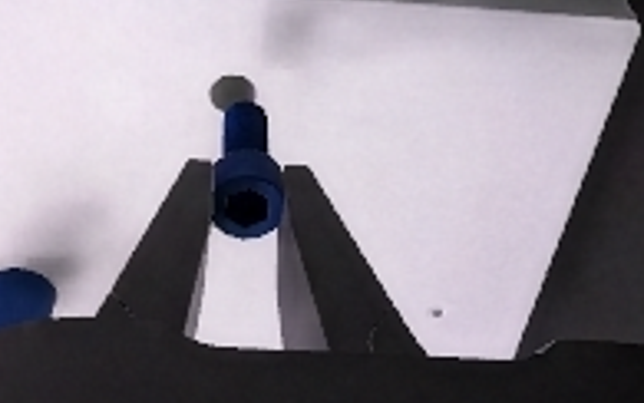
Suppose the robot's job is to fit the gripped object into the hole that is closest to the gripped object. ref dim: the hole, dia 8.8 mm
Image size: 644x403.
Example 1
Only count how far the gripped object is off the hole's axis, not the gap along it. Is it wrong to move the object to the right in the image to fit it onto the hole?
Yes
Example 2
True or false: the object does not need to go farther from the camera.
False
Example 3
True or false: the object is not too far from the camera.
True
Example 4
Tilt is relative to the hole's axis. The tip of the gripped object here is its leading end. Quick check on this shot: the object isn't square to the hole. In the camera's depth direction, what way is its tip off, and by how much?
Away from the camera, 6°
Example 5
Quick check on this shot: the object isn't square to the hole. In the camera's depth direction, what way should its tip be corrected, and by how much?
Toward the camera, 6°
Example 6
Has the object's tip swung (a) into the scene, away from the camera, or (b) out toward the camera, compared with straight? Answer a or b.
a
